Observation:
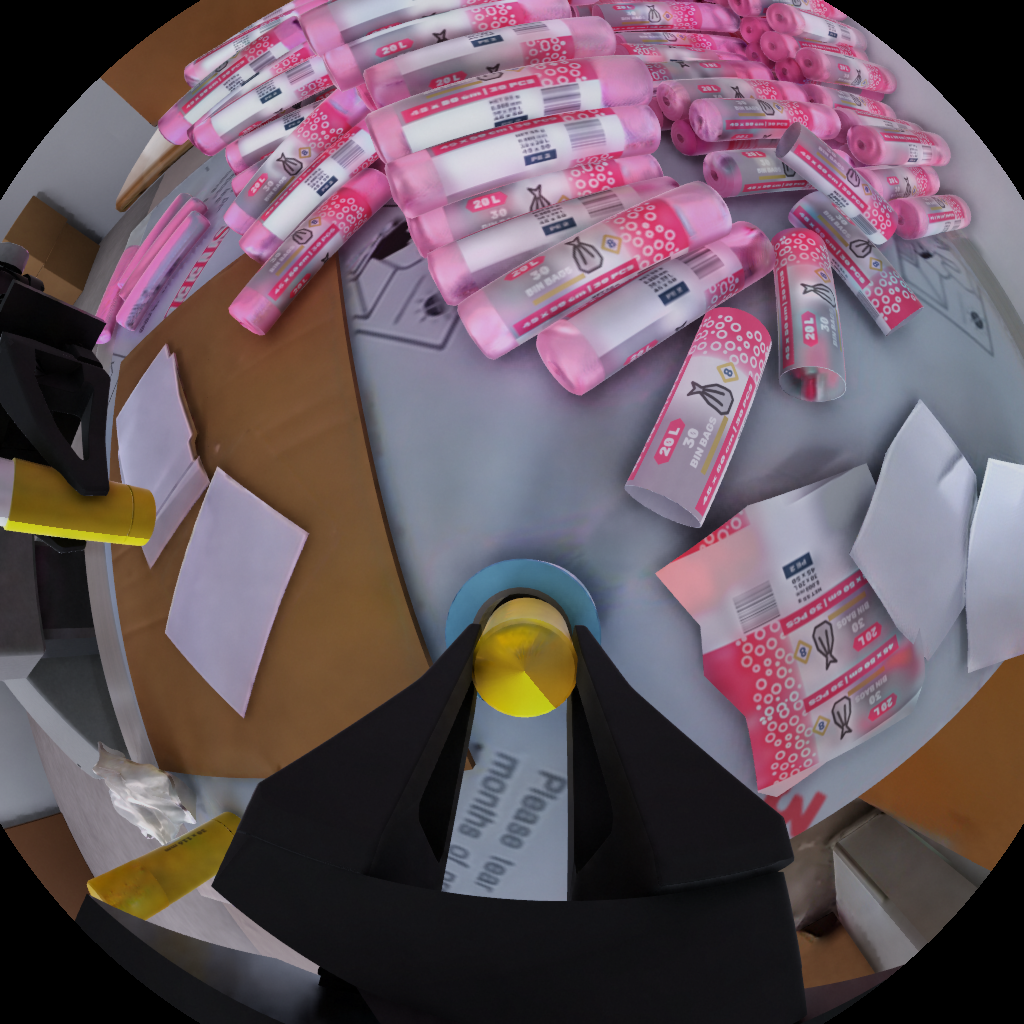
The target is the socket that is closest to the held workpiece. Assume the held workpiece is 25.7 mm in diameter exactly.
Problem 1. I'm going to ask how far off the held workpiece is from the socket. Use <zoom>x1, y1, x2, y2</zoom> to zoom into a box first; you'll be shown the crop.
<zoom>470, 550, 650, 730</zoom>
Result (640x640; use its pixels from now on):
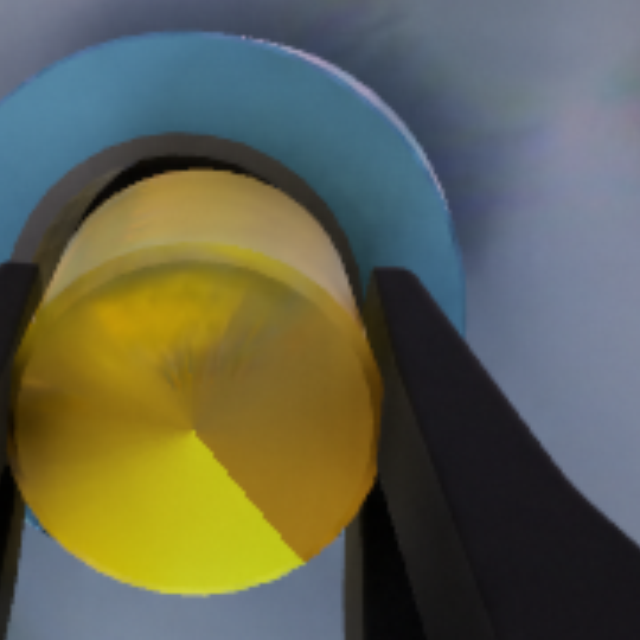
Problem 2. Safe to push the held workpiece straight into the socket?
Not yet. Swing the held workpiece's rear end 7 degrees to the left and 6 degrees toward the top of the picture, pivoting on its leading end. Shift the held workpiece 2 mm to the left. Then slide it straight in.
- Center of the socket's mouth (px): (180,313)
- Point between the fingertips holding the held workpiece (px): (198,327)
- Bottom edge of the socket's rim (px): (180,465)
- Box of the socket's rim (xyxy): [26, 156, 340, 465]
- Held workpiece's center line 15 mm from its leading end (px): (197,368)
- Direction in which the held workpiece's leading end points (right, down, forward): [0.05, 0.04, 1.00]
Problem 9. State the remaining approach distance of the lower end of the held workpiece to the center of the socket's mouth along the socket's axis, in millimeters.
Can't tell exactly when looking along the axis: probably 0 to 11 mm. A side view would settle it.
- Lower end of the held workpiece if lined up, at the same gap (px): (177,317)
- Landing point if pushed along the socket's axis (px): (204,312)
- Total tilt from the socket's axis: 9 degrees
